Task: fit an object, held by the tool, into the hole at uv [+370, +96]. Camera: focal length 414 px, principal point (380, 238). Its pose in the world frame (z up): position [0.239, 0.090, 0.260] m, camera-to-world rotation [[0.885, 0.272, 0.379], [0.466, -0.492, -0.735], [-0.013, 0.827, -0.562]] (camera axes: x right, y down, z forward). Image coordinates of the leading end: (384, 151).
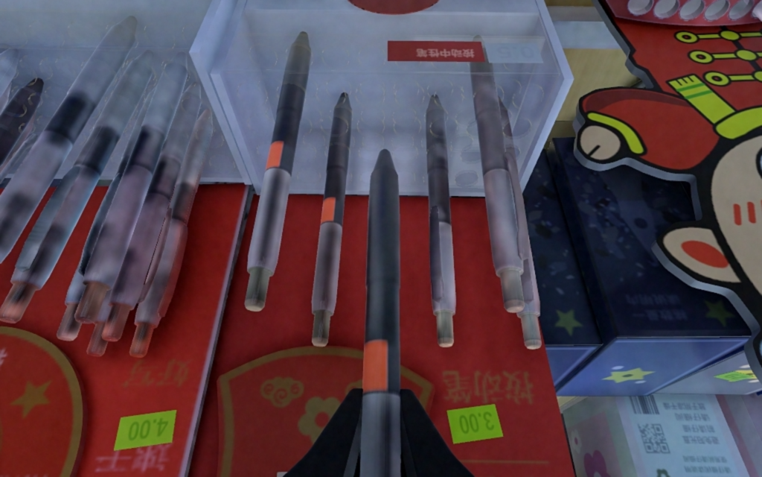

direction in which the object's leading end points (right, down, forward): [0.02, -0.83, 0.56]
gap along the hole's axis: 36.6 mm
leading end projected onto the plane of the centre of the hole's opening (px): (385, 90)
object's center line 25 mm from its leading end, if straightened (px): (384, 202)
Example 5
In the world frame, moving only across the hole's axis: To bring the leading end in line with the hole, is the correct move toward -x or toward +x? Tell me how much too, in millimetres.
4.5 mm -x
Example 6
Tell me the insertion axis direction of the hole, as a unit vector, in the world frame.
[0.00, 0.00, -1.00]
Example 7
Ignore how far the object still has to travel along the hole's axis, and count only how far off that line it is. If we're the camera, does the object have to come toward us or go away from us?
away from us
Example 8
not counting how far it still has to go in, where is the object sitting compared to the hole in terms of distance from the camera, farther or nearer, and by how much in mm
nearer, 3.2 mm
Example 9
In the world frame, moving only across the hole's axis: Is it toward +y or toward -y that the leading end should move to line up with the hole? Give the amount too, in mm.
5.8 mm -y
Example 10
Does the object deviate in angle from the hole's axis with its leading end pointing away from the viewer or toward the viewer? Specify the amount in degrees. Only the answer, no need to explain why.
0.1° toward
